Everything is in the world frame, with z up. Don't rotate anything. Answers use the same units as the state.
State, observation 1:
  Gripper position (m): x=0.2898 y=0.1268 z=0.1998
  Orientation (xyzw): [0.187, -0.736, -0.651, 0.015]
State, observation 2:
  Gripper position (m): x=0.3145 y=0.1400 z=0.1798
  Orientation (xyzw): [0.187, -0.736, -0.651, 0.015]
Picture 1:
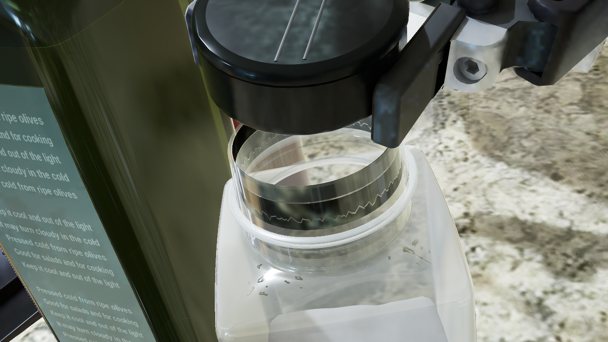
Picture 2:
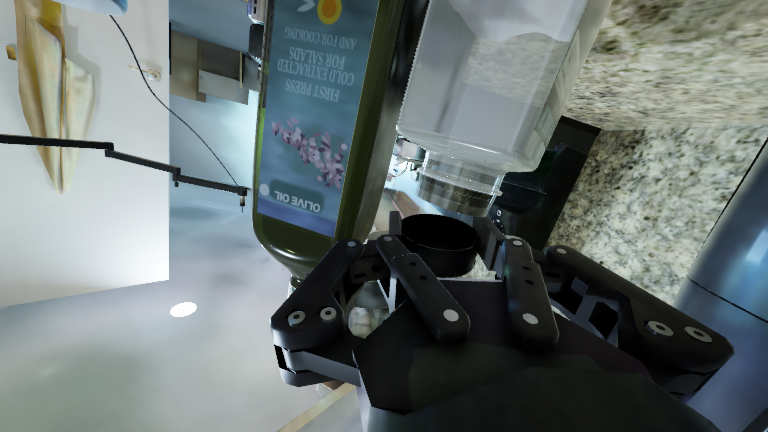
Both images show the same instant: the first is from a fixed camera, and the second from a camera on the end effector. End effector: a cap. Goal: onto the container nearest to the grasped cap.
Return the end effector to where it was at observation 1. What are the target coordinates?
x=0.2898 y=0.1268 z=0.1998
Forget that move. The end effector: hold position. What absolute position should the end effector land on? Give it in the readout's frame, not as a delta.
x=0.3145 y=0.1400 z=0.1798
